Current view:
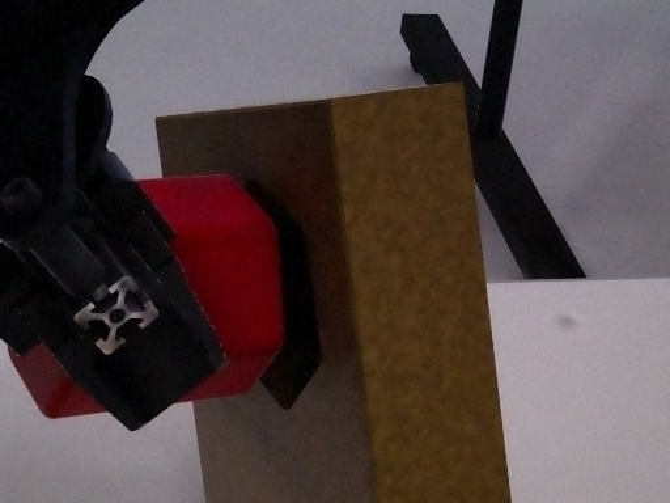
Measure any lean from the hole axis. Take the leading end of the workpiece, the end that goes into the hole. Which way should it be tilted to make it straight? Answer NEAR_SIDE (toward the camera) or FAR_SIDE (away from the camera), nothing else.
NEAR_SIDE
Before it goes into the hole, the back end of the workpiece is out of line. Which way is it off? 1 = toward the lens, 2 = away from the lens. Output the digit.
1
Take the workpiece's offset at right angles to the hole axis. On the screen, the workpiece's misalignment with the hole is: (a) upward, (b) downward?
(a) upward
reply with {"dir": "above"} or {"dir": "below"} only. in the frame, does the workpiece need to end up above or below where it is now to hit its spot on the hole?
{"dir": "below"}
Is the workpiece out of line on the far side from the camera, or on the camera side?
On the camera side, 1.0 mm.
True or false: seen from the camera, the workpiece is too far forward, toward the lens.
True
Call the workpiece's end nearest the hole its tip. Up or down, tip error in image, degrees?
Down 4°
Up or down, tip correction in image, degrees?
Up 4°
